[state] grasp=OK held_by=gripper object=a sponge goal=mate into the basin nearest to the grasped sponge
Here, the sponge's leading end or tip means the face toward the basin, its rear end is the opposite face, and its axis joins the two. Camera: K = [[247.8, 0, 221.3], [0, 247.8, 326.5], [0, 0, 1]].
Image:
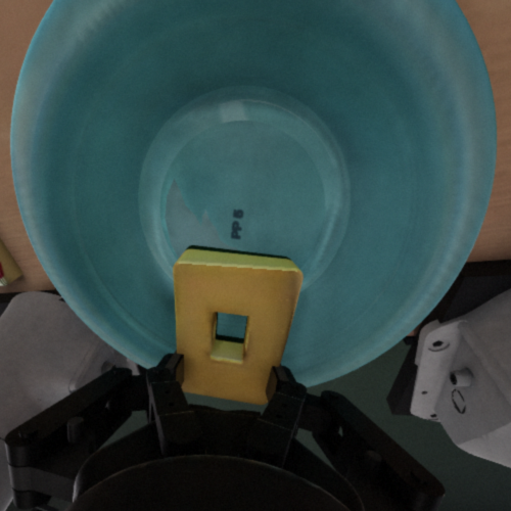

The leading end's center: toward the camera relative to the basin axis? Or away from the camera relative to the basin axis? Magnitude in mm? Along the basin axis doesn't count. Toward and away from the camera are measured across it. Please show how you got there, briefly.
Leading end at [232, 320], basin at [226, 269]
Gap along the axis ≈ 8.5 mm
Pushed straight in, it lands at [233, 312]
Its miss has a component of 40.6 px away from the camera
Scale that way ≈ 1.23 px/mm
Offset = 40.6 / 1.23 = 33.0 mm
Answer: Away, 33.0 mm

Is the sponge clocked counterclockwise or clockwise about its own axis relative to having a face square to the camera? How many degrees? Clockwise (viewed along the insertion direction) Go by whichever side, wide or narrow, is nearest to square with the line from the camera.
Counterclockwise, 3°

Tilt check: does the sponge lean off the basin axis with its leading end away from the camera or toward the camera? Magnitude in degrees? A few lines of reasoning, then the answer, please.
If it were straight, the sponge would be seen about 40° from end-on
It's seen about 32° from end-on
Its rear end leans 40 - 32 = 8° toward the camera, so its leading end points away from the camera
Answer: Away, 8°

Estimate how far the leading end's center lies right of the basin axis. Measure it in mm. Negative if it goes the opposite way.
11.0
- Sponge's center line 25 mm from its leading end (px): [228, 341]
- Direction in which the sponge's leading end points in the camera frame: [0.12, -0.55, 0.83]
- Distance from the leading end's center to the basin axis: 34.8 mm
